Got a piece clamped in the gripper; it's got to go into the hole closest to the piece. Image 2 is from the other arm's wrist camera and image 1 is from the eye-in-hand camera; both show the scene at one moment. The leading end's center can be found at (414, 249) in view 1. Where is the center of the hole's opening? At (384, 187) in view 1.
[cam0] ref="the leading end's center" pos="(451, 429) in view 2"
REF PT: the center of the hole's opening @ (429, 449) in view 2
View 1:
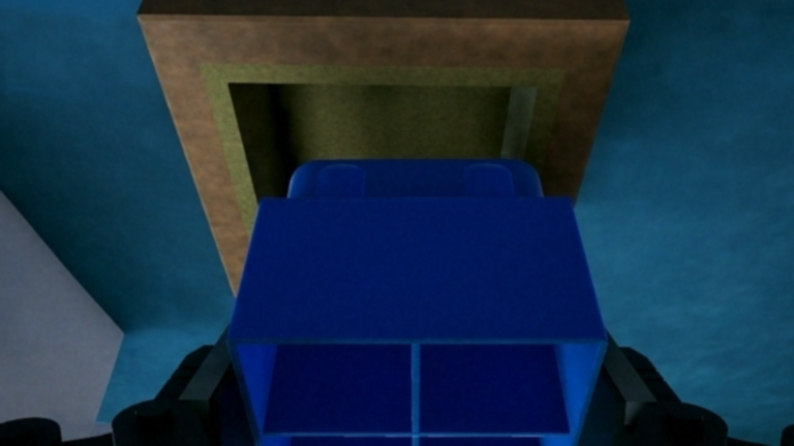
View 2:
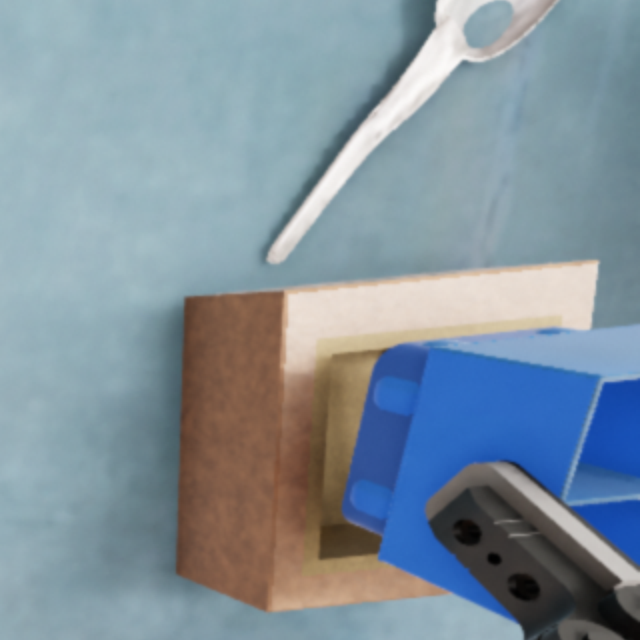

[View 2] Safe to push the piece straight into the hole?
No. Swing the piece's back end 9° toward the top of the picture, pivoting on its leading end. Shift the piece 7 mm toward the bottom of the picture and 10 mm further from the camera. Then push it straight in.
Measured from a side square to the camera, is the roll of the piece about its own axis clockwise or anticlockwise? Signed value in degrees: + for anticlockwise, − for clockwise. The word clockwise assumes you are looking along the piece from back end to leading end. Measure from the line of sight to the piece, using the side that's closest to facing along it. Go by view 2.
20
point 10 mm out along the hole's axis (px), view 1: (383, 218)
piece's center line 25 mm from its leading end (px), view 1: (415, 326)
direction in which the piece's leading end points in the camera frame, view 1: [0.01, -0.67, 0.74]
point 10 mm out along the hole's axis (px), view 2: (463, 453)
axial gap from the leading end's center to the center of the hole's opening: 13 mm
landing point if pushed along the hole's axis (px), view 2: (407, 424)
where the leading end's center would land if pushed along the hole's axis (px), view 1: (415, 210)
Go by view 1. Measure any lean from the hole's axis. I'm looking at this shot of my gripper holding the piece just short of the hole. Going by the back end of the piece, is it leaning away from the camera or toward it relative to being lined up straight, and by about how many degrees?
Toward the camera, 9°
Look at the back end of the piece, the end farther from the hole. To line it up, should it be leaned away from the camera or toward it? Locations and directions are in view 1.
Away
